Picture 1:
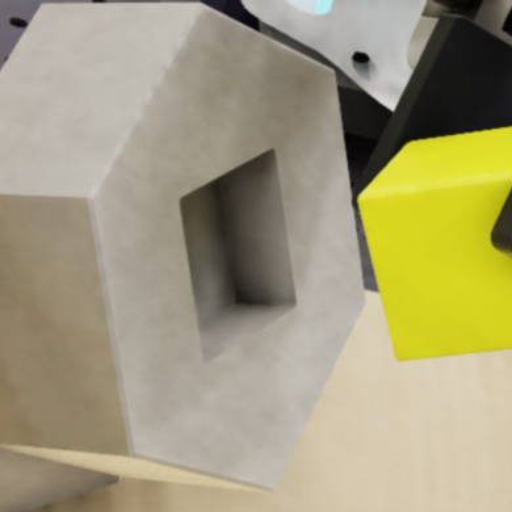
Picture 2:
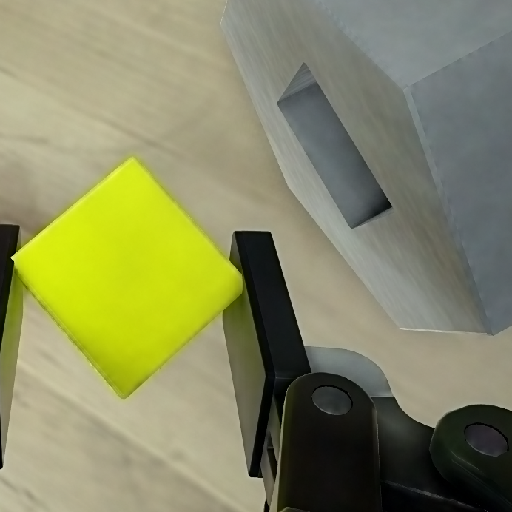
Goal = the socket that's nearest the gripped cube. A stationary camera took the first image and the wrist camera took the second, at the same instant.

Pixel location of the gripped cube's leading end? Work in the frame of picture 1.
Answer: [401, 249]
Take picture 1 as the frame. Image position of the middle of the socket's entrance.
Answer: [239, 254]
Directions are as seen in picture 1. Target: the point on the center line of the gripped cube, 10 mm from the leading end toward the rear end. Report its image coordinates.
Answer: [457, 242]
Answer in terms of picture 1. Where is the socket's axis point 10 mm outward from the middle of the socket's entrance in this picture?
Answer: [288, 256]
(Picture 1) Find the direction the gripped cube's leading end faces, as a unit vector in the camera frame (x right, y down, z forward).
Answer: [-0.91, 0.11, 0.39]
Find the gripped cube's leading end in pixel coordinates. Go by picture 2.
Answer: [182, 232]
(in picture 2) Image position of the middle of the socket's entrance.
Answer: [329, 151]
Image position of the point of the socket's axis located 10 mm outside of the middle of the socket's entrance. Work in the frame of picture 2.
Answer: [284, 176]
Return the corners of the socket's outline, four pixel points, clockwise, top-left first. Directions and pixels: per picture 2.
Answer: [304, 60], [395, 212], [350, 229], [276, 103]
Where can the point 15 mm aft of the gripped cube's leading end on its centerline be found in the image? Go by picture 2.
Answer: [122, 285]
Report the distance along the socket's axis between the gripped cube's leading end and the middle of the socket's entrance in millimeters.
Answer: 33 mm
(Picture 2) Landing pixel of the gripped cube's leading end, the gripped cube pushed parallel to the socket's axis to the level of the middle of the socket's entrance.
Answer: [333, 151]
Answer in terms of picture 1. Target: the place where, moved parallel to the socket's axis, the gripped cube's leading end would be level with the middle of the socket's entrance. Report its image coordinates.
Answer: [239, 242]
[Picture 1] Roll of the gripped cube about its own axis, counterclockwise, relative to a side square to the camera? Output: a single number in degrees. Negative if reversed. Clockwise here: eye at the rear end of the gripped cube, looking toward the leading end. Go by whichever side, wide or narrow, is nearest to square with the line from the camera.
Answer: 17
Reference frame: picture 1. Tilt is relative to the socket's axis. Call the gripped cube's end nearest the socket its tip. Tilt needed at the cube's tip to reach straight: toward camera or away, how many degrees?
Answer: Away, 10°
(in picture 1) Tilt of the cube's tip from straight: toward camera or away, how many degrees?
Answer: Toward, 10°
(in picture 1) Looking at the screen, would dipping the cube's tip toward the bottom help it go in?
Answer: No
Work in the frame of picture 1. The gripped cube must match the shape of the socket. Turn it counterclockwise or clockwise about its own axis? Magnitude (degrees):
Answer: 2° clockwise
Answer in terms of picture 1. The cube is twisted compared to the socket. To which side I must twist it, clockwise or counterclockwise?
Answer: Clockwise
